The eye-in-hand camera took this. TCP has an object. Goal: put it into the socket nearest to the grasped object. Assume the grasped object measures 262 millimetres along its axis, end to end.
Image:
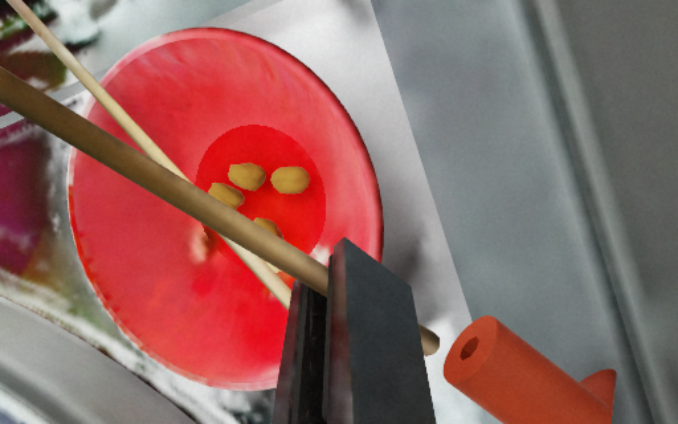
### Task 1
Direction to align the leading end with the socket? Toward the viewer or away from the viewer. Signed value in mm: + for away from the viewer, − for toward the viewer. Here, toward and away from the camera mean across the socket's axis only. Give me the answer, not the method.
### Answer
3.9
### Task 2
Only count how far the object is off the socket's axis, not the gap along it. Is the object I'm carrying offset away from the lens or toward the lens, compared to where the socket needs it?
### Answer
It's offset toward the lens.
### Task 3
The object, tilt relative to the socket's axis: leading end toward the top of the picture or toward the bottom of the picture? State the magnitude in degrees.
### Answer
up, 4°
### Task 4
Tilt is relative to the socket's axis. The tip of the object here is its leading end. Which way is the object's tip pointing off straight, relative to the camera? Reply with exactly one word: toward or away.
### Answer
away
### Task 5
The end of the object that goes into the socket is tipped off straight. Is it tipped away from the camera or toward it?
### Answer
away
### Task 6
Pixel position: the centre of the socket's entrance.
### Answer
x=469, y=348
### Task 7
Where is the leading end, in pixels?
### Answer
x=433, y=346
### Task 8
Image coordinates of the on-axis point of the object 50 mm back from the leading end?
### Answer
x=289, y=259
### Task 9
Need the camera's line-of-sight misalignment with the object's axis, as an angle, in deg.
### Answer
50°
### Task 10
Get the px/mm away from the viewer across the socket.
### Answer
1.6
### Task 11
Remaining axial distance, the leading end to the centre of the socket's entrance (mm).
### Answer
10.2 mm
